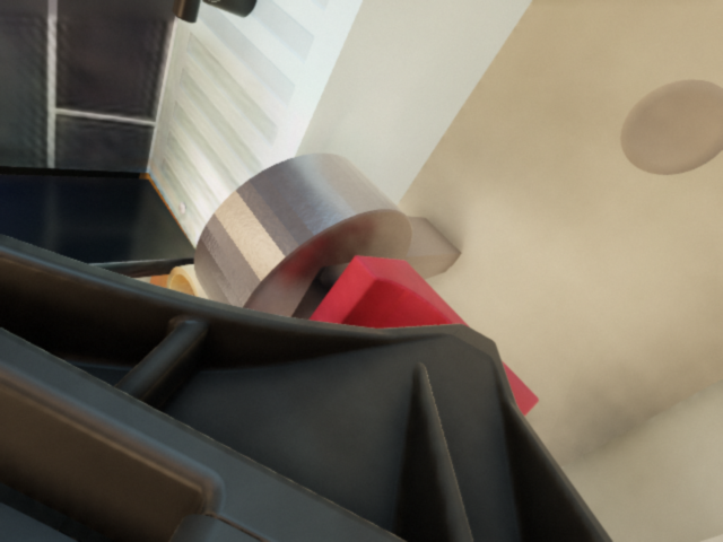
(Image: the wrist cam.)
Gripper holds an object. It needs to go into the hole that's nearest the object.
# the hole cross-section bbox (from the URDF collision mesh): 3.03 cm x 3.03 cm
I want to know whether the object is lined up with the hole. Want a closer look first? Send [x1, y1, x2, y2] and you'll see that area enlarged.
[210, 160, 440, 390]
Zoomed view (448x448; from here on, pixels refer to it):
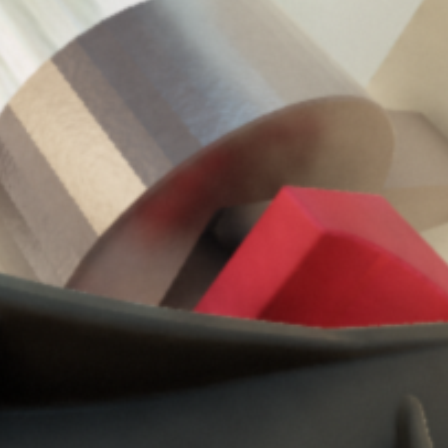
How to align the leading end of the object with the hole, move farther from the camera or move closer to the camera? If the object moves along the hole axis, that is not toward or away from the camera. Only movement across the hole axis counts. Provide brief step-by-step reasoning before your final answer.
Leading end at (286, 252), hole at (240, 256)
Gap along the axis ≈ 8.8 mm
Pushed straight in, it lands at (257, 216)
Its miss has a component of 20.4 px closer to the camera
Scale that way ≈ 2.24 px/mm
Offset = 20.4 / 2.24 = 9.1 mm
Answer: farther
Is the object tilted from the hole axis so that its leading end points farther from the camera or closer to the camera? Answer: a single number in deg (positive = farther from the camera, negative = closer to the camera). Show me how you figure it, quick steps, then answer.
If it were straight, the object would be seen about 69° from end-on
It's seen about 65° from end-on
Its tail end leans 69 - 65 = 4° closer to the camera, so its leading end points farther from the camera
Answer: 4
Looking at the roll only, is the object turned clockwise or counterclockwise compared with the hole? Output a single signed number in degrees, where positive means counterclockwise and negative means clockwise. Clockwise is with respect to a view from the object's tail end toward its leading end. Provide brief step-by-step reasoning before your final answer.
Across its leading end, its midline runs from (241, 311) to (336, 188)
Matched to the hole, that would run from (250, 310) to (327, 188)
So it's rolled about 9° clockwise
Answer: -9
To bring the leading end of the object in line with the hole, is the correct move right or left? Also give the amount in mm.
6.9 mm left
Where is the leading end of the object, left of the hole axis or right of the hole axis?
right
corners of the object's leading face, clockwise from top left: (281, 183), (381, 192), (290, 305), (183, 318)
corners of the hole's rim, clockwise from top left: (216, 208), (330, 190), (258, 292), (146, 325)
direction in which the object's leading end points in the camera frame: [-0.58, -0.68, 0.45]
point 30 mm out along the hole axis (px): (338, 382)
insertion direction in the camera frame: [-0.59, -0.70, 0.39]
